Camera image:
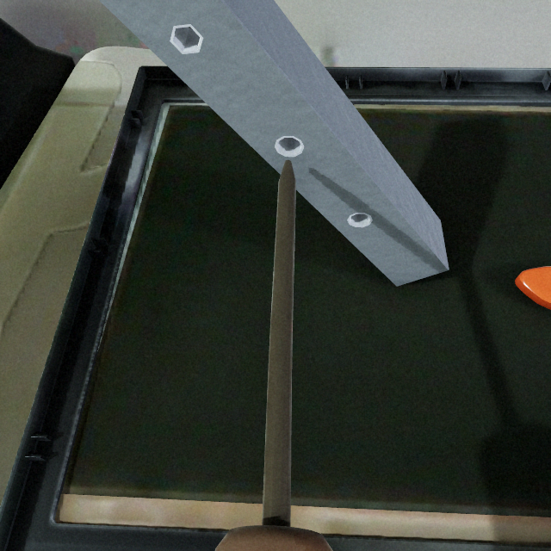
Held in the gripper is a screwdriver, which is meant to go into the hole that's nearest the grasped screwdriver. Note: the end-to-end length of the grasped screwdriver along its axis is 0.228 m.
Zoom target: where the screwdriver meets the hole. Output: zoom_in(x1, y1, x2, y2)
zoom_in(230, 90, 370, 230)
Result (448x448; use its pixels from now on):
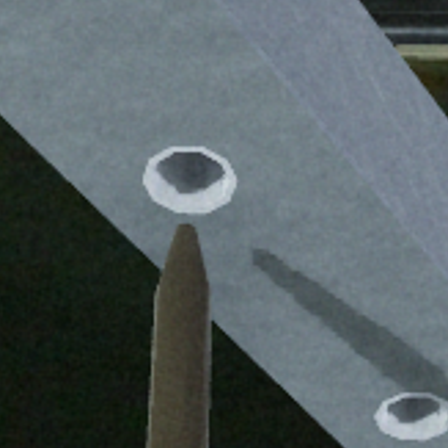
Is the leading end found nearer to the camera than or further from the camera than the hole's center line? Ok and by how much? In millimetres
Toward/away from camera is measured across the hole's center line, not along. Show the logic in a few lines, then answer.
Leading end at (185, 232), hole at (189, 180)
Gap along the axis ≈ 4.8 mm
Pushed straight in, it lands at (187, 198)
Its miss has a component of 18.3 px further from the camera
Scale that way ≈ 7.51 px/mm
Offset = 18.3 / 7.51 = 2.4 mm
Answer: 2.4 mm further
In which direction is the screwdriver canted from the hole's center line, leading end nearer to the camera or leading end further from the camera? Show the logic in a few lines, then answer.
Leading end at (185, 232)
20 mm back along its center line: (180, 375)
If it were straight, that would be at (178, 386)
The difference has a component of 11.1 px nearer to the camera
At about 7.07 px/mm, that's 11.1 / 7.07 = 1.6 mm
Its tail end leans asin(1.6 / 20) = 5° that way, so its leading end points further from the camera
Answer: further
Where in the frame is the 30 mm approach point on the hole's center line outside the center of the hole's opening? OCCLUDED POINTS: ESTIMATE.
(179, 413)
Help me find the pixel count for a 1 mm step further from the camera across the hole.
7.6
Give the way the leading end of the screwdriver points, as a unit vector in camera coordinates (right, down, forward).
[0.04, -0.80, 0.60]
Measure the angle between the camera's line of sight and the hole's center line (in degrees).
43
